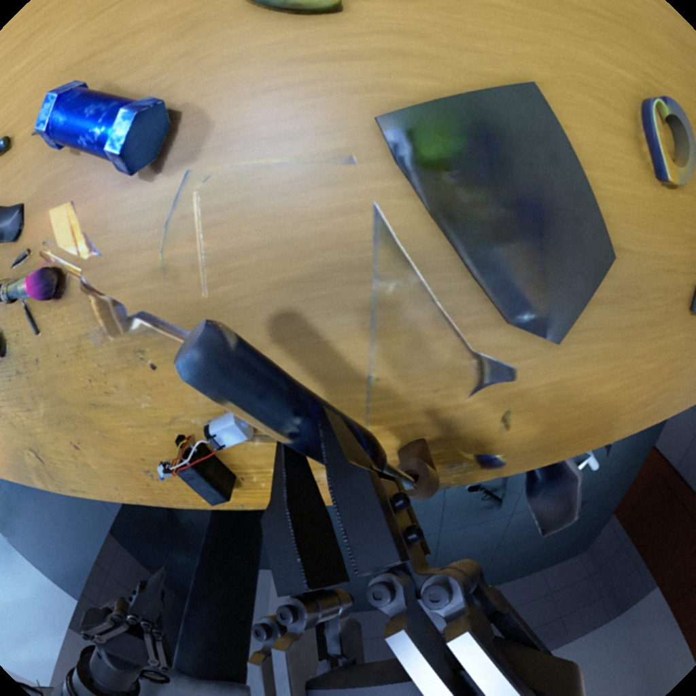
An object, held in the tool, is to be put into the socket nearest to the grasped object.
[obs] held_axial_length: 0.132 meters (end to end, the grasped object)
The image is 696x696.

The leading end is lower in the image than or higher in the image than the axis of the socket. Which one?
lower

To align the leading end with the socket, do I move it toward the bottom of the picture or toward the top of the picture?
up

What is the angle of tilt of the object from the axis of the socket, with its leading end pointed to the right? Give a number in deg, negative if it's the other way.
+9

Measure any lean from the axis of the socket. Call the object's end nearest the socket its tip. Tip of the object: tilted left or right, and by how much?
Right by 9°

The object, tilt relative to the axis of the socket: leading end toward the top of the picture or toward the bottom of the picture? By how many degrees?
down, 7°

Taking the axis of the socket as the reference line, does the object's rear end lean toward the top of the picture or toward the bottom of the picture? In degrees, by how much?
up, 7°

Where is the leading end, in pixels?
[416, 488]

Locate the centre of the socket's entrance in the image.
[410, 476]

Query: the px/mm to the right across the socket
1.8

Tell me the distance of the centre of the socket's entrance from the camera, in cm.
18.2 cm

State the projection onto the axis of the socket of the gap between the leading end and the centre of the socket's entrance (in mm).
2.4 mm

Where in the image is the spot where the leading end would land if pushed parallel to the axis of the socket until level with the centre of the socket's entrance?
[418, 488]

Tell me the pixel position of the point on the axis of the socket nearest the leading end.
[408, 475]

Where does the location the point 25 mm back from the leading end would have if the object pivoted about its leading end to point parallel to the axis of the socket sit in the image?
[399, 479]
